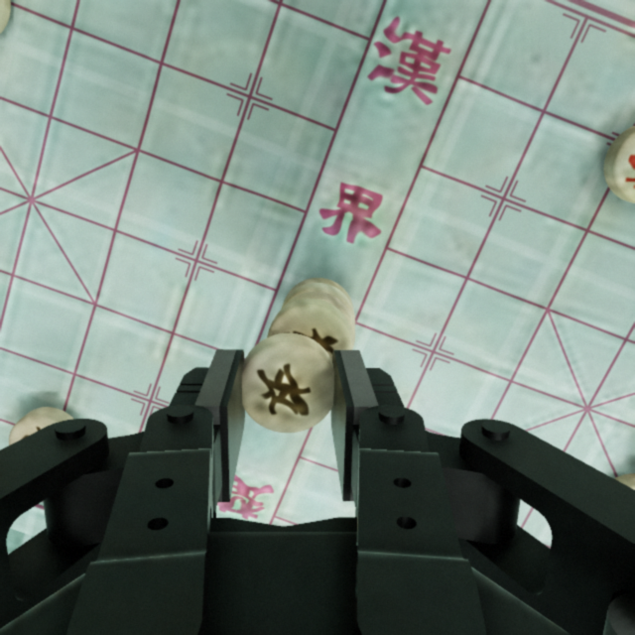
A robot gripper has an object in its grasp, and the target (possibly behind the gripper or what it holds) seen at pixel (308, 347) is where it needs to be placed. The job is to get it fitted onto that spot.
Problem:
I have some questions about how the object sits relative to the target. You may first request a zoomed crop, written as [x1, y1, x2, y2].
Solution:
[170, 240, 390, 460]
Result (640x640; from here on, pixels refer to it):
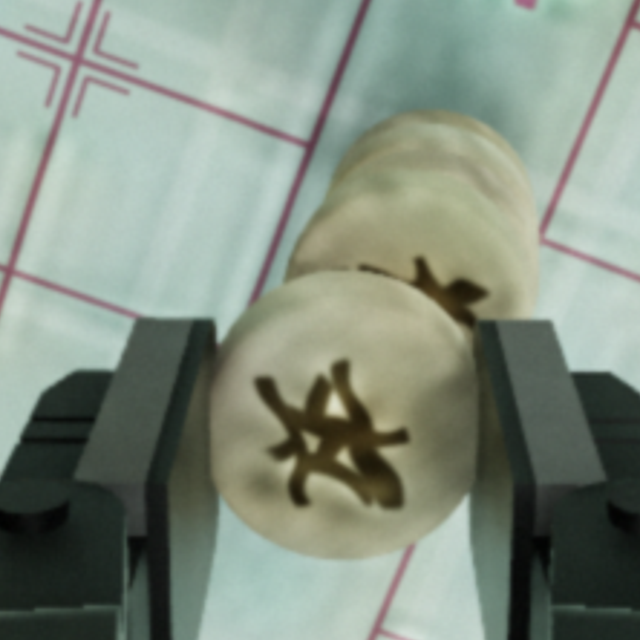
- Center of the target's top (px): (404, 312)
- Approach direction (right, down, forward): [0.05, -0.28, 0.96]
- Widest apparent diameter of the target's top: 250 px
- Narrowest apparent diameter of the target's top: 234 px
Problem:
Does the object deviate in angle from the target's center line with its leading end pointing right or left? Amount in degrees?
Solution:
5 degrees left
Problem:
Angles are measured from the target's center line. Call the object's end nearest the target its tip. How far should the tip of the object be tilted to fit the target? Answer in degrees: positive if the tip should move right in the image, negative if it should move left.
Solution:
+5°
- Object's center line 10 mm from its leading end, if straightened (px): (333, 436)
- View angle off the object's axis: 23 degrees
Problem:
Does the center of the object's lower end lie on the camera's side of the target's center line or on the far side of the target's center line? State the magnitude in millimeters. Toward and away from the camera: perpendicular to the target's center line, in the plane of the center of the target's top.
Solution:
4.2 mm to the far side
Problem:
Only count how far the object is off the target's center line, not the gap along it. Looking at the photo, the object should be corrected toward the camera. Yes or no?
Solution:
Yes
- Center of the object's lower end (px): (344, 393)
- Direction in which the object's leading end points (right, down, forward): [-0.04, -0.30, 0.95]
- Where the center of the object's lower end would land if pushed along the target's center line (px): (358, 341)
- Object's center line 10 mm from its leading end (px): (344, 438)
